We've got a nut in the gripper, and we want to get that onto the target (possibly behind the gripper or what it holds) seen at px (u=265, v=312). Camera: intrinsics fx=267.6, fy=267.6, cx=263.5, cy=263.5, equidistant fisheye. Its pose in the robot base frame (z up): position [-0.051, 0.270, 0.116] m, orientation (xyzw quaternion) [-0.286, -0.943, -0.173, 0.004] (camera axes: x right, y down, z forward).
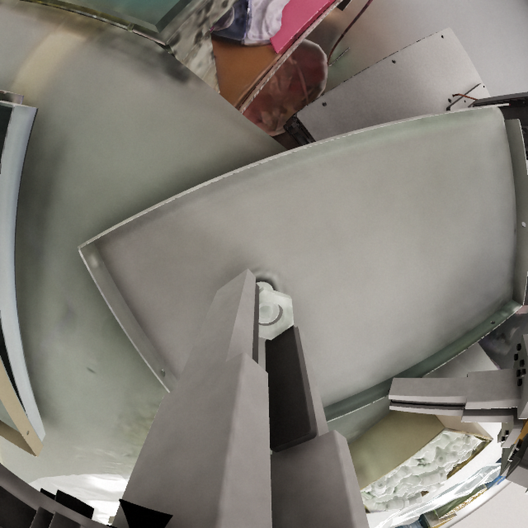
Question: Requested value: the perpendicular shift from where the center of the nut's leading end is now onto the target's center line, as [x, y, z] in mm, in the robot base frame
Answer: [2.3, 5.0, 0.0]
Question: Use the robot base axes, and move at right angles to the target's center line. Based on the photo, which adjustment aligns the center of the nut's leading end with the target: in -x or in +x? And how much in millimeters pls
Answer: 2.3 mm +x
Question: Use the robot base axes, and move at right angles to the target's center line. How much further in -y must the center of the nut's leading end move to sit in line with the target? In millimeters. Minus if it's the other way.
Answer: -5.0
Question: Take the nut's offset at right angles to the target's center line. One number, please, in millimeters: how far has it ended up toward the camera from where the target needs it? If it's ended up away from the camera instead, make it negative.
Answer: +5.5 mm
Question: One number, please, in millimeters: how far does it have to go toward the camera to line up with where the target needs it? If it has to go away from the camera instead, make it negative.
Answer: -5.5 mm
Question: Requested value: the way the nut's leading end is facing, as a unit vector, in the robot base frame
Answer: [0.00, 0.01, -1.00]
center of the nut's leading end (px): (266, 311)
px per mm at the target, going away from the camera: 2.2
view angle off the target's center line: 30°
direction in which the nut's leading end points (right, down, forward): [-0.10, -0.32, 0.94]
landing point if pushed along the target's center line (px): (263, 299)
